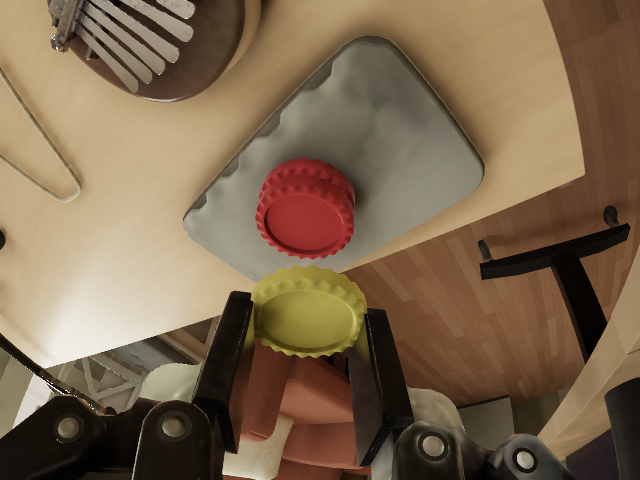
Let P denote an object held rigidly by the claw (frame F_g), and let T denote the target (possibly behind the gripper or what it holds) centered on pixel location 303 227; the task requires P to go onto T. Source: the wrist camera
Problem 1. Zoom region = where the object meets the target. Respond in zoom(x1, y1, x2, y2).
zoom(200, 130, 440, 370)
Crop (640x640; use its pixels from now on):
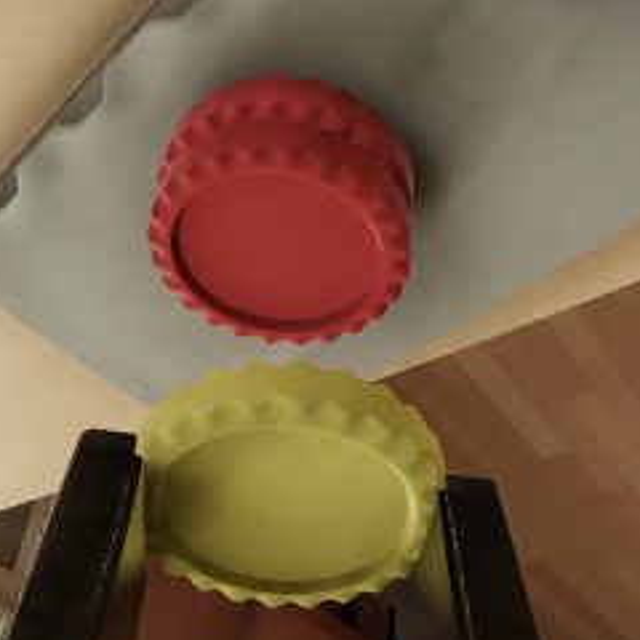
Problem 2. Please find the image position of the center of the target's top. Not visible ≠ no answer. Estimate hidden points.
[276, 258]
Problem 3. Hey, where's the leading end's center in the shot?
[287, 475]
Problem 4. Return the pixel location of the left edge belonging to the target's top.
[144, 236]
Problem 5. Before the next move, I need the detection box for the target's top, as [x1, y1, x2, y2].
[147, 149, 409, 347]
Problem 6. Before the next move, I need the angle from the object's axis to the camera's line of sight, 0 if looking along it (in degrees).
49
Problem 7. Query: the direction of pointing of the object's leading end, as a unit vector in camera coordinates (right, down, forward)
[0.02, -0.60, 0.80]
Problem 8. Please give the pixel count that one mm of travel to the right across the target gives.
8.4
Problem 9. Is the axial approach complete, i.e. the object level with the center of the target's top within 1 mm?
no
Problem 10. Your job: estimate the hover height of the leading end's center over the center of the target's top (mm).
27
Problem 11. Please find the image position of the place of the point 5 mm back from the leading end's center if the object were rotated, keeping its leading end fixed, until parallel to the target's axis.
[280, 517]
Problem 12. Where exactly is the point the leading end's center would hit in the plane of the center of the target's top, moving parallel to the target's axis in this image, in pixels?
[315, 285]
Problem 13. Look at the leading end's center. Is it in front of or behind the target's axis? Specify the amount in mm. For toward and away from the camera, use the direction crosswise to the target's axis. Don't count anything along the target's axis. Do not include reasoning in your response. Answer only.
3 mm behind
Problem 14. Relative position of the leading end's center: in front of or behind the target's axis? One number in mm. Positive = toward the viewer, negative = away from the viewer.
-3
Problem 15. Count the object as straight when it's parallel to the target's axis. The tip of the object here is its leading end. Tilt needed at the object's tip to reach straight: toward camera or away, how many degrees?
Toward, 9°
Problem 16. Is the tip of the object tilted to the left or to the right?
The tip is tilted to the left.
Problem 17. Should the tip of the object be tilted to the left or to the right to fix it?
The tip should be tilted to the right.
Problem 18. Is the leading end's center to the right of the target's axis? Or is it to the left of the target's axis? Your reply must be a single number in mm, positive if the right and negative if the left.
5
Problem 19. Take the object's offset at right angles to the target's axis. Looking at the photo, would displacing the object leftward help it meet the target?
Yes
